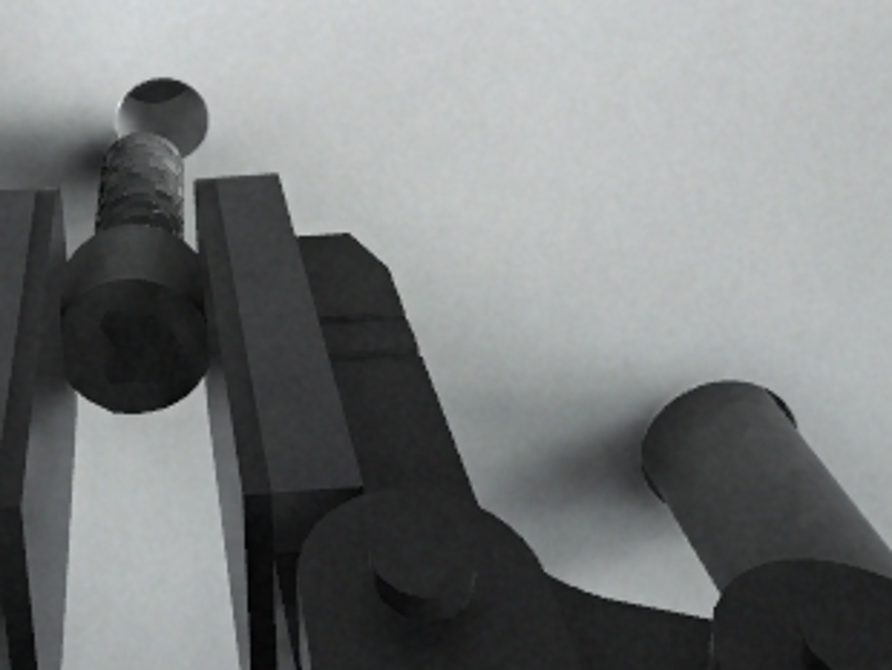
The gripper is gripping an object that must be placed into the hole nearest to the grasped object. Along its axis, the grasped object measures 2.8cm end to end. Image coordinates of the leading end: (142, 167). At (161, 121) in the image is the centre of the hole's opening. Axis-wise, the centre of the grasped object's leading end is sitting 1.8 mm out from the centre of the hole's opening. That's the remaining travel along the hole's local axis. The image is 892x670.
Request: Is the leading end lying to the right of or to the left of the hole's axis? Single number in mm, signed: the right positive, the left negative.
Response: -2.4
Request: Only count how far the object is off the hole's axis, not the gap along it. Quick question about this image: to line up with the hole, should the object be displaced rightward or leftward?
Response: It should be displaced rightward.
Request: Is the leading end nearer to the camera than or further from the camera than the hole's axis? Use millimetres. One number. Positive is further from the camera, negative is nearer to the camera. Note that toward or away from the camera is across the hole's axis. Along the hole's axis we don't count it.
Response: 3.7
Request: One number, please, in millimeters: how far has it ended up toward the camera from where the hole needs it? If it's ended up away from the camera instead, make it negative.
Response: -3.7 mm
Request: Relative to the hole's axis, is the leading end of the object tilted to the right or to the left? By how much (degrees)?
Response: 4.2 degrees right
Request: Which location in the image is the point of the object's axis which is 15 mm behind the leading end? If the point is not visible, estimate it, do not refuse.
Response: (137, 254)
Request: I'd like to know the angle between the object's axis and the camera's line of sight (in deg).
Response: 29.2
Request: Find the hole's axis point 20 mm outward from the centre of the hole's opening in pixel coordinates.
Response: (176, 228)
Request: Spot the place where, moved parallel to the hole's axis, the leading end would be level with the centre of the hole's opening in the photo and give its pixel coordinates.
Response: (141, 158)
